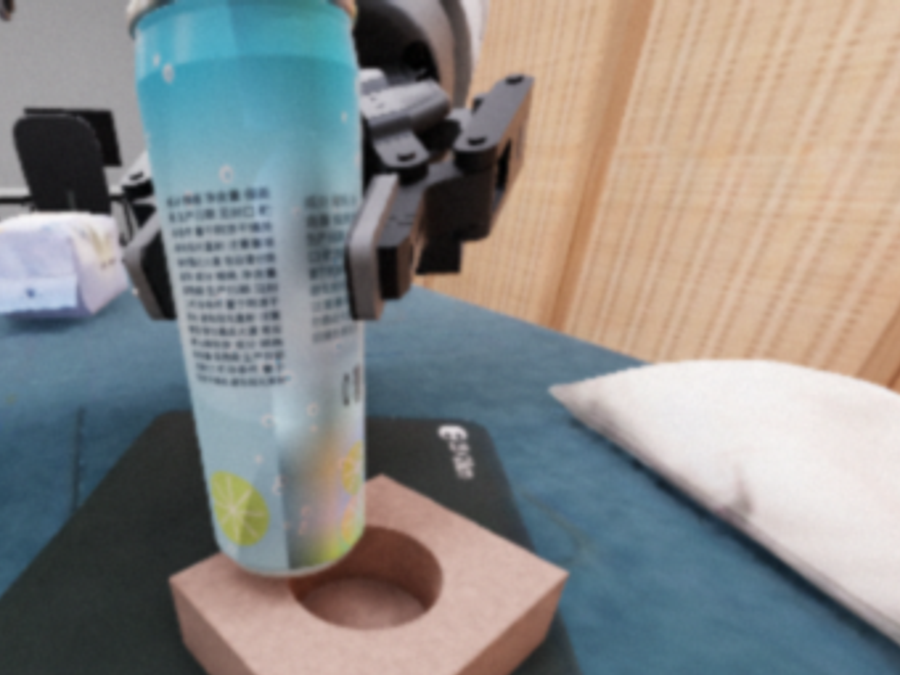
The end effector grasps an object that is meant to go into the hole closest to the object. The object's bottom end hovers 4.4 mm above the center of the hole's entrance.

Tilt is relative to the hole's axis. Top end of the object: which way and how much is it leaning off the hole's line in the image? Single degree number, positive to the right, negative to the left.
-3°

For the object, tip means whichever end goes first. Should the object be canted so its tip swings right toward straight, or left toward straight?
Left

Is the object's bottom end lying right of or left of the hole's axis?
Left

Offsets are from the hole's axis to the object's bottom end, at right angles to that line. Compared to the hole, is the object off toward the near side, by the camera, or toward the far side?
Toward the far side, 12 mm.

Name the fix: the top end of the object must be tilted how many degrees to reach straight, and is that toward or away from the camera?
5 degrees toward the camera
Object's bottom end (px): (292, 540)
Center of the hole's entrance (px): (364, 571)
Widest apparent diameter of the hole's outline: 157 px
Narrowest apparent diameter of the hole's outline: 105 px
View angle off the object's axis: 57°
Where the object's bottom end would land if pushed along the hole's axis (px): (292, 549)
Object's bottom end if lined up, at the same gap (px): (365, 561)
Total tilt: 6°
